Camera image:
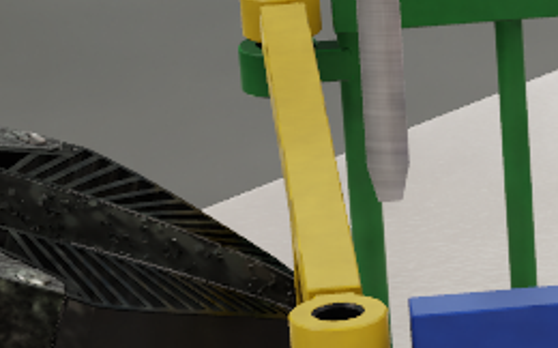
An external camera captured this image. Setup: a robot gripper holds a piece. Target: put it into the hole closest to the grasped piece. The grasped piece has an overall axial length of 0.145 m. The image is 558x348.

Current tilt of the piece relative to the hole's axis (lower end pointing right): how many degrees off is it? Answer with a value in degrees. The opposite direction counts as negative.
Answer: -0.4
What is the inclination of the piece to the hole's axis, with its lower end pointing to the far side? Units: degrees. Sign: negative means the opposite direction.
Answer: -12.0
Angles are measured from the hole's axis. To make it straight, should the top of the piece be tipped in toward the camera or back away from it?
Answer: It should be tipped 12.0 degrees in toward the camera.
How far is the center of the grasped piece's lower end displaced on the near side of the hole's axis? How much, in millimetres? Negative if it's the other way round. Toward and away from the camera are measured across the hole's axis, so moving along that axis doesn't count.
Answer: -0.2
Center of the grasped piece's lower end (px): (390, 200)
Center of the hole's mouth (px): (338, 311)
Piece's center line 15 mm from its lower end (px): (383, 93)
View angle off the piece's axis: 83.2°
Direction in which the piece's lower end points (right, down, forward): [0.06, 0.99, 0.15]
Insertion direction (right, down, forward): [0.05, 0.93, 0.36]
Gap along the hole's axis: 15.9 mm
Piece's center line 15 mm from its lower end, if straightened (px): (383, 98)
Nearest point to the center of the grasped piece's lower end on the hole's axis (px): (330, 205)
